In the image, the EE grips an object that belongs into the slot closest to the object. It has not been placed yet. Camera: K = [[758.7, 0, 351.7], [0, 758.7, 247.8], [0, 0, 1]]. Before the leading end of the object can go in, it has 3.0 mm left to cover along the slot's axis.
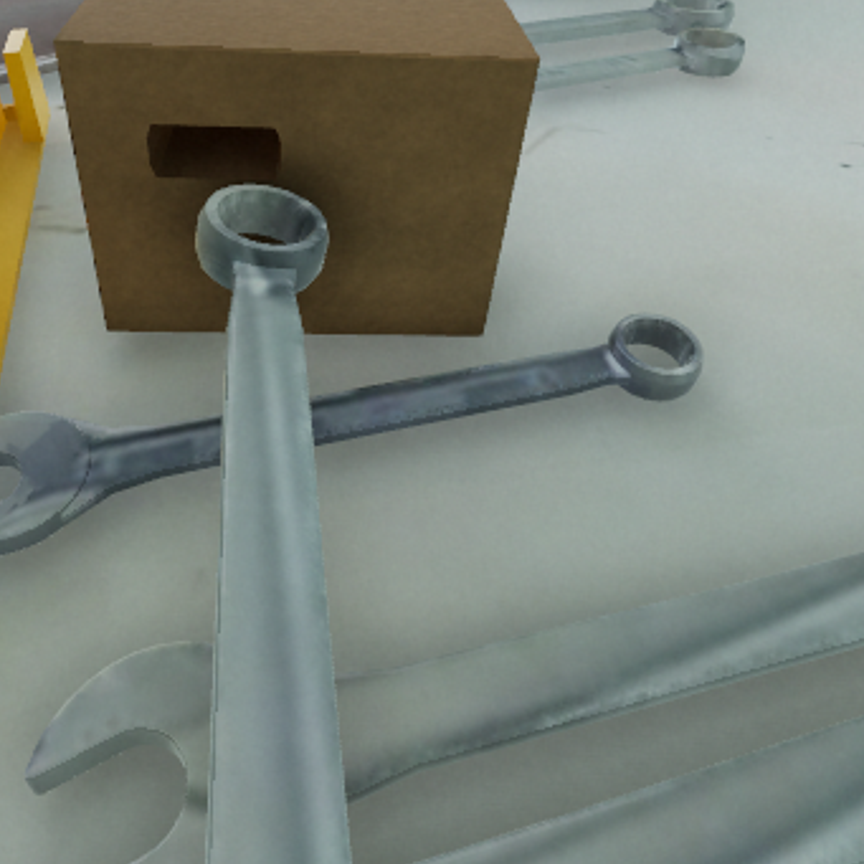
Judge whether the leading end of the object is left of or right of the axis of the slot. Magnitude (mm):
7.9 mm right
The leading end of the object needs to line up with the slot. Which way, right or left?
Left
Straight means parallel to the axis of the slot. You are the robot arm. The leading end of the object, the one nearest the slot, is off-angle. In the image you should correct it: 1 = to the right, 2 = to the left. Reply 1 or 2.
1
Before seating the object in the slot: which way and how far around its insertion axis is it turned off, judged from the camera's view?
clockwise 11°
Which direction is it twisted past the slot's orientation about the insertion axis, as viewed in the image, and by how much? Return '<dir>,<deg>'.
clockwise,11
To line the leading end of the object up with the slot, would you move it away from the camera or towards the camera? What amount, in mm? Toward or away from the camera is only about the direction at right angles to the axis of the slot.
5.5 mm towards
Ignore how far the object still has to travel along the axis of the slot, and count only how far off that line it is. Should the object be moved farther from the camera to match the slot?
No
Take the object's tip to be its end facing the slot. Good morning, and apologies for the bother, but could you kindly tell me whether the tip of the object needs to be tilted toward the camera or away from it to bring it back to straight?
Toward
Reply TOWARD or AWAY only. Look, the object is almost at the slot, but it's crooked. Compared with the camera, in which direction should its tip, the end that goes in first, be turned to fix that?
TOWARD
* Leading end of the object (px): [261, 205]
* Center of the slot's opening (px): [214, 153]
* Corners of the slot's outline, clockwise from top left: [144, 124], [281, 128], [281, 180], [151, 177]
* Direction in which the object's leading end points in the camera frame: [-0.11, -0.57, 0.82]
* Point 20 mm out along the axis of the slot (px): [197, 231]
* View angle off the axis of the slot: 30°
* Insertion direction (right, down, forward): [-0.04, -0.59, 0.81]
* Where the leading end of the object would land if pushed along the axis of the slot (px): [262, 194]
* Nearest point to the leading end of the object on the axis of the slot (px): [212, 163]
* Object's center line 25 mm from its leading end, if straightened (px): [249, 316]
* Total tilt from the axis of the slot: 4°
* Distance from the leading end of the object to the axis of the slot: 9.7 mm
